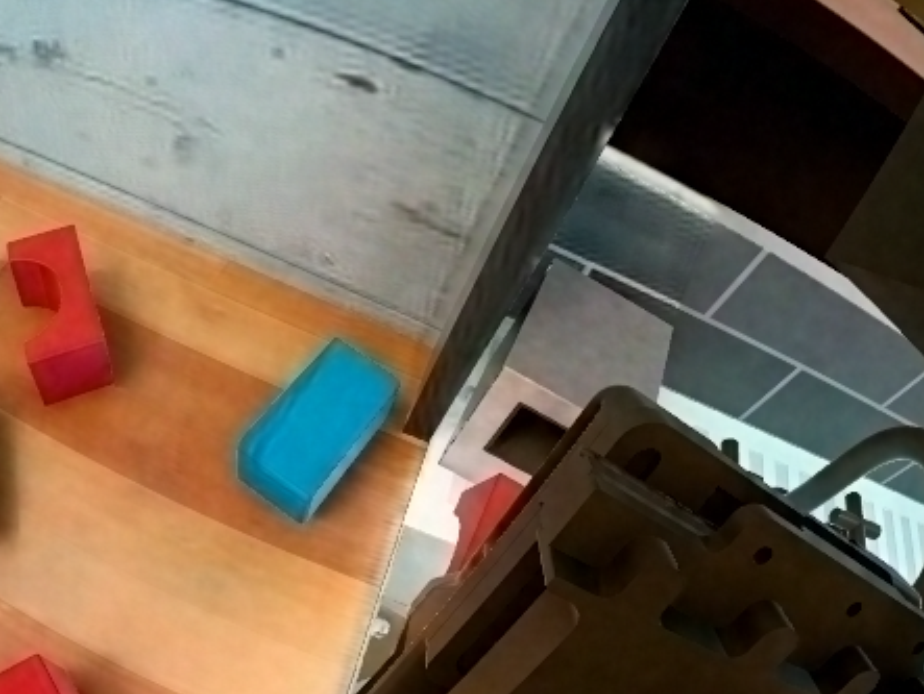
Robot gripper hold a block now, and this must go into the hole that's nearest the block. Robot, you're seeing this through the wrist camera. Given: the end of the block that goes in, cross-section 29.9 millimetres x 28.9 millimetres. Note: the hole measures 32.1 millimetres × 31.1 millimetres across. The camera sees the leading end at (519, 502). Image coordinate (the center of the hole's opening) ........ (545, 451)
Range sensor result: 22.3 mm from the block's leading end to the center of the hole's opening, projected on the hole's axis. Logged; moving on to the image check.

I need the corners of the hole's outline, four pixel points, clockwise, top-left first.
(522, 406), (607, 453), (565, 491), (487, 449)
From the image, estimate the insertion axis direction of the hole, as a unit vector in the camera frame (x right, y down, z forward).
[0.34, -0.66, 0.67]
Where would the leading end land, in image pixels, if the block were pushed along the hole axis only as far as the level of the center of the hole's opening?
(540, 450)
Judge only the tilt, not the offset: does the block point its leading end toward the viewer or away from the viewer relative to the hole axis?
Toward
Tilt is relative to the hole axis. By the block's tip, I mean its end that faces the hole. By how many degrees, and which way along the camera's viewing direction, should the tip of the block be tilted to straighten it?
9° away from the camera
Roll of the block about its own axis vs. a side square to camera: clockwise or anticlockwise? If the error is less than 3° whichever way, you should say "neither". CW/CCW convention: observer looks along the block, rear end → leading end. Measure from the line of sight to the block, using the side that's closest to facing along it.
Clockwise
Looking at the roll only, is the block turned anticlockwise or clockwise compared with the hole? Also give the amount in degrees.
9° clockwise
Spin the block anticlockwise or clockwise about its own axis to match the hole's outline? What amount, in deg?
9° anticlockwise
